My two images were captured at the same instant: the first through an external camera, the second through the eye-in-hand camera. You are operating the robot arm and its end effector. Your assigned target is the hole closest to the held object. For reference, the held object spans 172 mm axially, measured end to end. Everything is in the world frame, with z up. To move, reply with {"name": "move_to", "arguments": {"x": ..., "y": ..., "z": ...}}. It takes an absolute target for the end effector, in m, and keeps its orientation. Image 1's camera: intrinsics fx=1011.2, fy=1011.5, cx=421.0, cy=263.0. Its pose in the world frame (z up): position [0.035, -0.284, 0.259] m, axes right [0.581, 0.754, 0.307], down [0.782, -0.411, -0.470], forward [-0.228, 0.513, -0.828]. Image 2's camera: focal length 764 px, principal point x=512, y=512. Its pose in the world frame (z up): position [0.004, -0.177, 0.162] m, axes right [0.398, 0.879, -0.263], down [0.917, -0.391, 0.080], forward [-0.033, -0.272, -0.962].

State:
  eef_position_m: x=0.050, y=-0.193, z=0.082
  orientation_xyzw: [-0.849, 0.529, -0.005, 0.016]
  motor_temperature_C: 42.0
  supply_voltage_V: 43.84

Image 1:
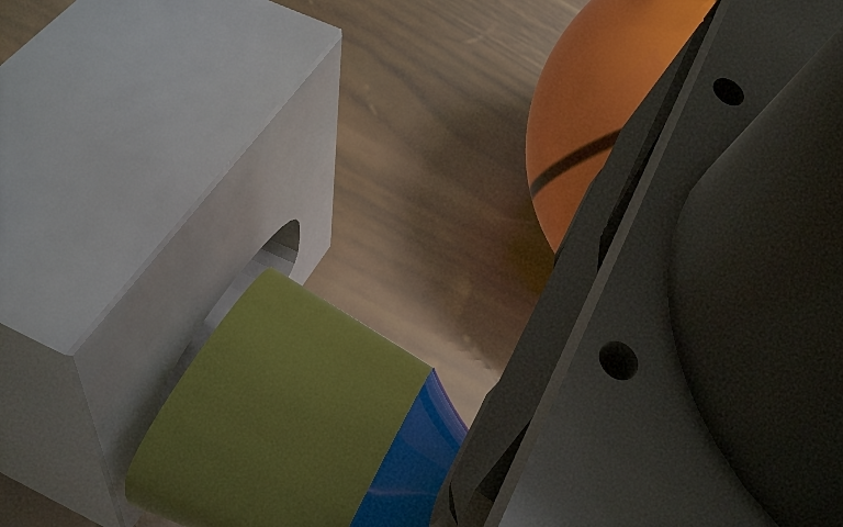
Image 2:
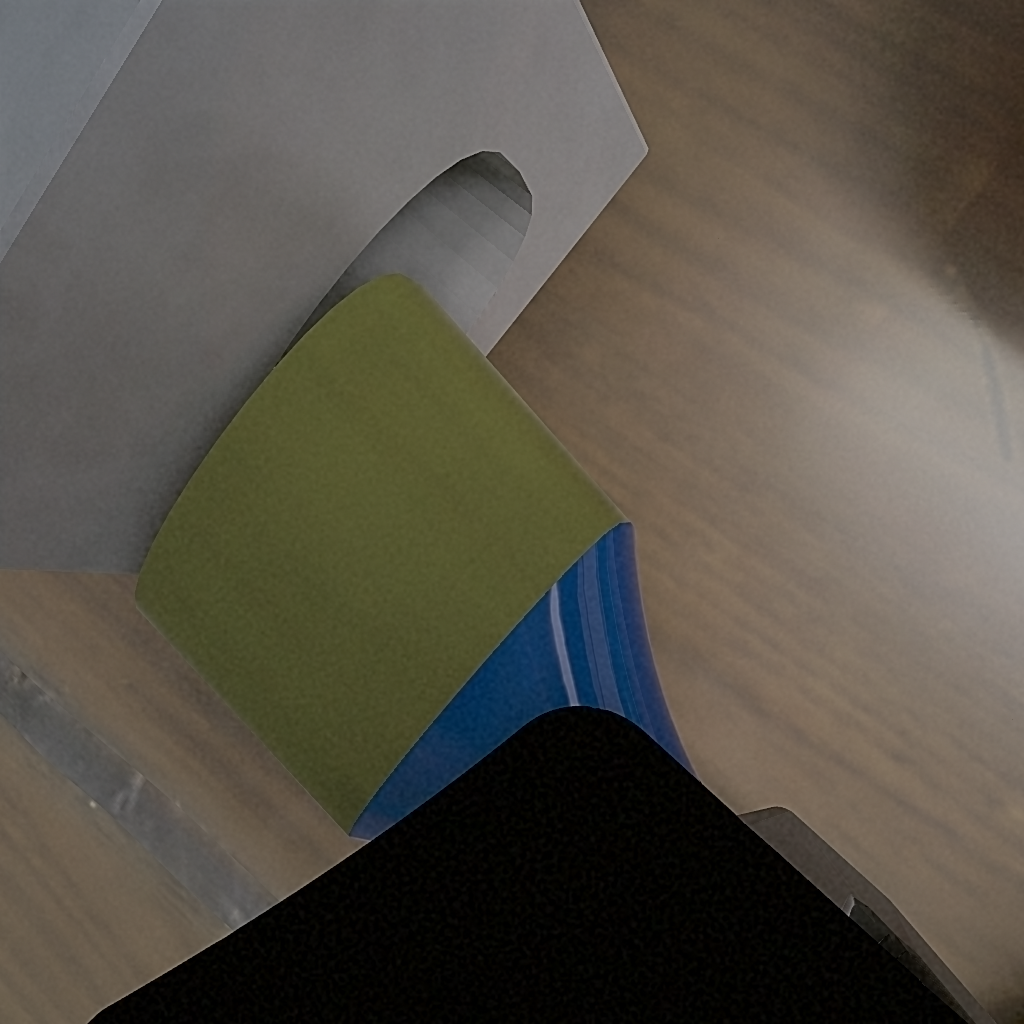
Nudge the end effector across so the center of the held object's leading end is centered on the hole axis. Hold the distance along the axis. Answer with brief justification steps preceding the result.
Now at x=0.050, y=-0.193, z=0.082
Move by x=-0.006, y=0.016, z=-0.007
x: 0.050 - 0.006 = 0.044
y: -0.193 + 0.016 = -0.177
z: 0.082 - 0.007 = 0.075
=> {"name": "move_to", "arguments": {"x": 0.044, "y": -0.177, "z": 0.075}}
